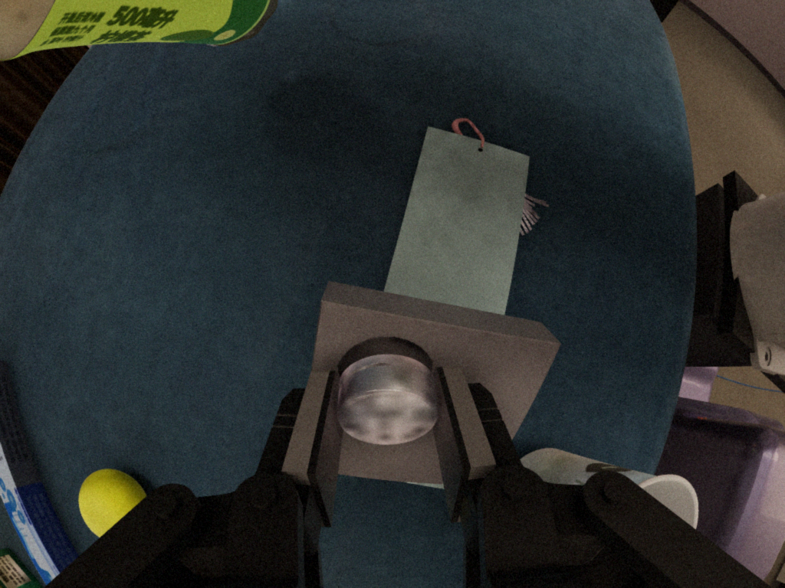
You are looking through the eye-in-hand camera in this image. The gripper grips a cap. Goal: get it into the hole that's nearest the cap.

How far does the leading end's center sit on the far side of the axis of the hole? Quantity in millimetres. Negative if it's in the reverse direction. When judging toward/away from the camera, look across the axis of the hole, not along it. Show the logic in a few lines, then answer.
Leading end at (386, 387), hole at (385, 380)
Gap along the axis ≈ 4.0 mm
Pushed straight in, it lands at (386, 379)
Its miss has a component of 1.4 px nearer to the camera
Scale that way ≈ 2.68 px/mm
Offset = 1.4 / 2.68 = 0.5 mm
Answer: -0.5
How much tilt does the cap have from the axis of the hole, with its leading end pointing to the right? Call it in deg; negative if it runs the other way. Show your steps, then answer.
Leading end at (386, 387)
10 mm back along its center line: (387, 415)
If it were straight, that would be at (388, 409)
The difference has a component of 0.7 px to the left
At about 3.75 px/mm, that's 0.7 / 3.75 = 0.2 mm
Its rear end leans asin(0.2 / 10) = 1° that way, so its leading end points to the right
Answer: 1
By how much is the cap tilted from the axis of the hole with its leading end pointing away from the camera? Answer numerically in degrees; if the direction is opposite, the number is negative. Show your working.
If it were straight, the cap would be seen about 37° from end-on
It's seen about 50° from end-on
Its rear end leans 50 - 37 = 13° further from the camera, so its leading end points nearer to the camera
Answer: -13
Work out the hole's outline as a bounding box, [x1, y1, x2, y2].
[335, 336, 436, 417]
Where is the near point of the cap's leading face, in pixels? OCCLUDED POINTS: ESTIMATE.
(384, 353)
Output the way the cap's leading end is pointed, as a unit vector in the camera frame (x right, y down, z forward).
[-0.03, -0.57, 0.82]
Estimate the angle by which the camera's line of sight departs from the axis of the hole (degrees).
36
